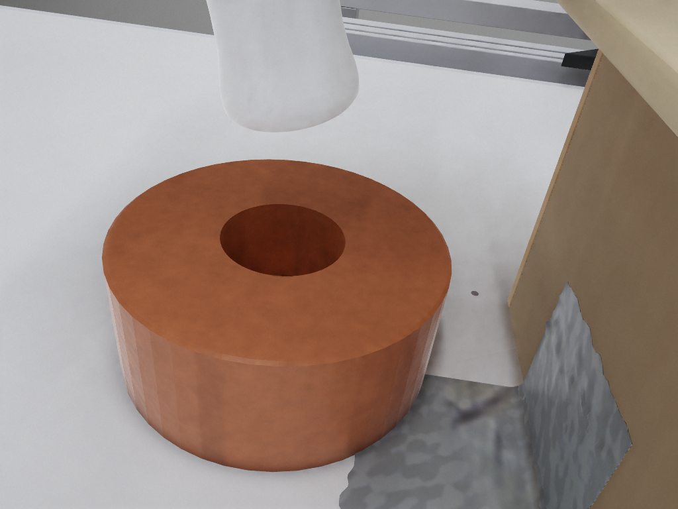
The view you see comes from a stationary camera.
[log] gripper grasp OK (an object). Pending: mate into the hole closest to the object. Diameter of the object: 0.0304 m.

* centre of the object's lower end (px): (292, 99)
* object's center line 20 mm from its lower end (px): (275, 8)
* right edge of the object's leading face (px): (359, 91)
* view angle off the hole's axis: 55°
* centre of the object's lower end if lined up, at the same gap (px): (290, 104)
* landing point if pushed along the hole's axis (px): (285, 230)
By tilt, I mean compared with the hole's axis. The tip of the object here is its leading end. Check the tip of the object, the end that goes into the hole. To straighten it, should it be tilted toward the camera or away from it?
Toward the camera
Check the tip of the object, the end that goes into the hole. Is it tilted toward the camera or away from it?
Away from it
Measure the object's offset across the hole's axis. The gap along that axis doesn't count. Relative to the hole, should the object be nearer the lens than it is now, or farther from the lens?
Nearer
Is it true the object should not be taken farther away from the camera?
Yes
